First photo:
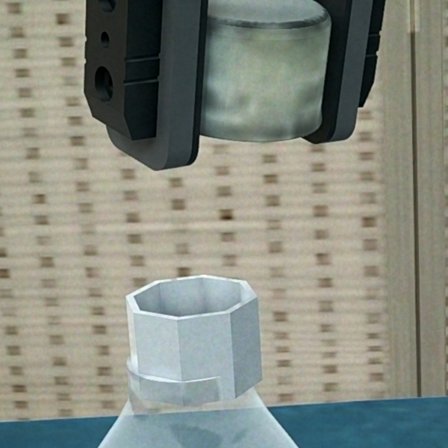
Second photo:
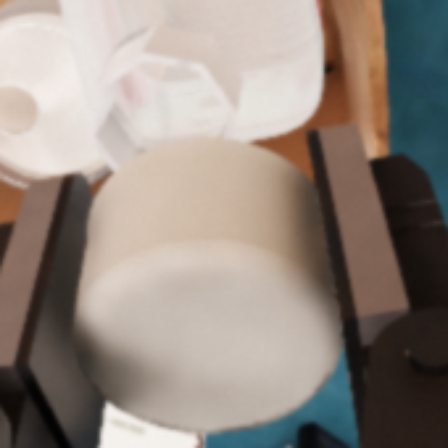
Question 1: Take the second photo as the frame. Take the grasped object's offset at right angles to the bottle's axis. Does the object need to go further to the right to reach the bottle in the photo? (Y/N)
N
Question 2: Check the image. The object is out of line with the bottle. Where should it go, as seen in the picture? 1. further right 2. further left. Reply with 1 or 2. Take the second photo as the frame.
2
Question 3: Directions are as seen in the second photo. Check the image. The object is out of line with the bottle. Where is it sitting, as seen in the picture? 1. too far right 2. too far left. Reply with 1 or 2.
1
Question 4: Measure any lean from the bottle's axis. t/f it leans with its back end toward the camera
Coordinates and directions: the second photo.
false
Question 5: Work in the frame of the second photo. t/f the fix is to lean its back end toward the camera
true
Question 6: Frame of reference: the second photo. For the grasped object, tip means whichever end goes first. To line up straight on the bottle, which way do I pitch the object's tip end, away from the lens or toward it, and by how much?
Away from the lens, 8.2°
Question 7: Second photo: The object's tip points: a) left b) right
a
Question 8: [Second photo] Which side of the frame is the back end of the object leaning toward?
Right
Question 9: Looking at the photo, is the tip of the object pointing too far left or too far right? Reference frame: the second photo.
It's pointing too far left.
